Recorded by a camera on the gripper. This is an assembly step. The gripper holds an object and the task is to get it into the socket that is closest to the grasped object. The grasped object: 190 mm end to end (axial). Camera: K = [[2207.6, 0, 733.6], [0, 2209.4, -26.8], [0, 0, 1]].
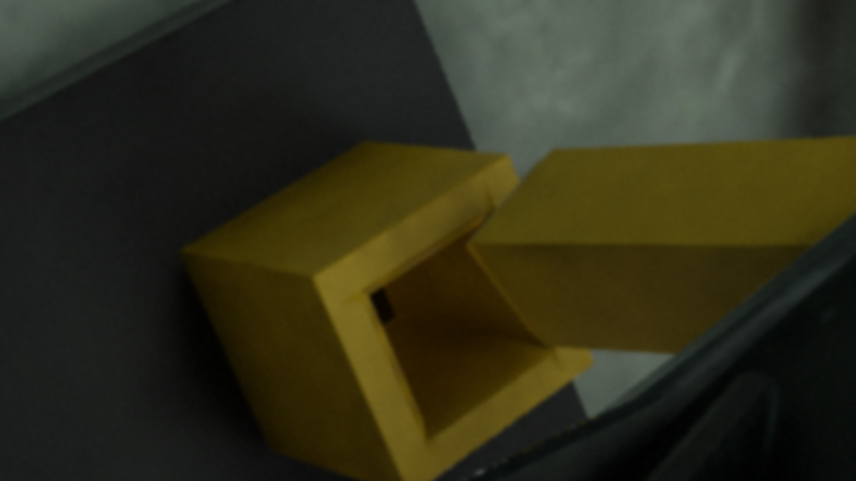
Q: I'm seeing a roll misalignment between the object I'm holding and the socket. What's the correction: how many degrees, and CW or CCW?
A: 13.9° CW
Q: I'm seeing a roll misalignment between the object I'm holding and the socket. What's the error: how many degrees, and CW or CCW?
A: 13.9° CCW
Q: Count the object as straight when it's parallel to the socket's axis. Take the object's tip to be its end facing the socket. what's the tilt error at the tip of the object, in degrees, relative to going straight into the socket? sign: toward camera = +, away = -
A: +3.2°
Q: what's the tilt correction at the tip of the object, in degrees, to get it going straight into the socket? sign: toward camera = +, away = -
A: -3.2°
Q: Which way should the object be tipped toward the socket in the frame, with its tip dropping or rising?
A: rising
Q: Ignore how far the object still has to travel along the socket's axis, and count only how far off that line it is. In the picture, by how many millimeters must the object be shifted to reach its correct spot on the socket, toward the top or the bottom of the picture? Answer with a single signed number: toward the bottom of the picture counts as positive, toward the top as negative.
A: +9 mm
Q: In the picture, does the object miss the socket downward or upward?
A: It misses upward in the picture.
